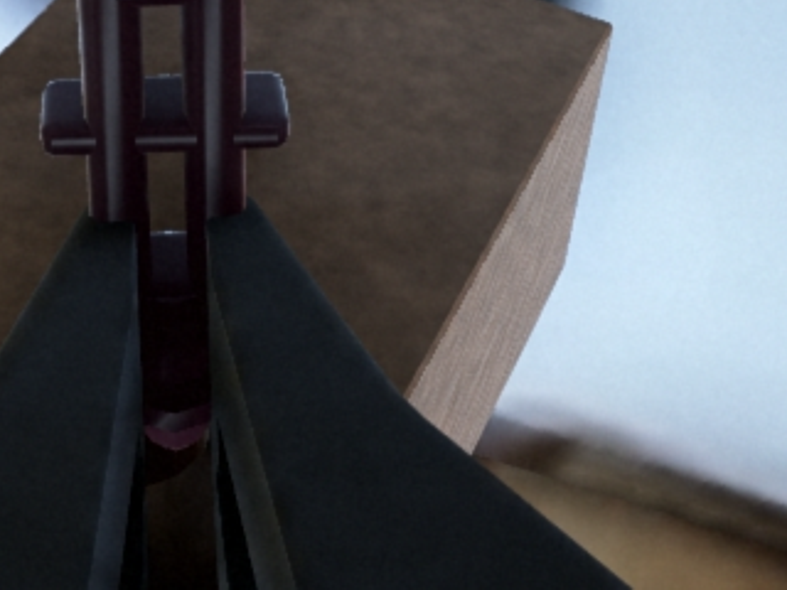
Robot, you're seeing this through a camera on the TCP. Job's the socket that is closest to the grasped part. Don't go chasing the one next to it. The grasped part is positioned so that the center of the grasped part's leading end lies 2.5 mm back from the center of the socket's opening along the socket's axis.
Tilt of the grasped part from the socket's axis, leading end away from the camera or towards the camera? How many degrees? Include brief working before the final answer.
Leading end at (175, 437)
30 mm back along its center line: (162, 72)
If it were straight, that would be at (178, 124)
The difference has a component of 57.0 px away from the camera
At about 10.95 px/mm, that's 57.0 / 10.95 = 5.2 mm
Its tail end leans asin(5.2 / 30) = 10° that way, so its leading end points towards the camera
So: 10° towards

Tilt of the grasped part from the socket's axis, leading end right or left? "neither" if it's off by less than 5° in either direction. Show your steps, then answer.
Leading end at (175, 437)
30 mm back along its center line: (162, 72)
If it were straight, that would be at (178, 124)
The difference has a component of 14.7 px left
At about 16.18 px/mm, that's 14.7 / 16.18 = 0.9 mm
Its tail end leans asin(0.9 / 30) = 2° that way, so its leading end points right
So: neither

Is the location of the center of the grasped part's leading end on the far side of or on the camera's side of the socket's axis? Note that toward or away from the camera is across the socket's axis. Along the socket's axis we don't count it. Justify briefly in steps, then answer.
Leading end at (175, 437), socket at (129, 411)
Gap along the axis ≈ 2.5 mm
Pushed straight in, it lands at (175, 459)
Its miss has a component of 47.9 px towards the camera
Scale that way ≈ 11.63 px/mm
Offset = 47.9 / 11.63 = 4.1 mm
So: Camera's side
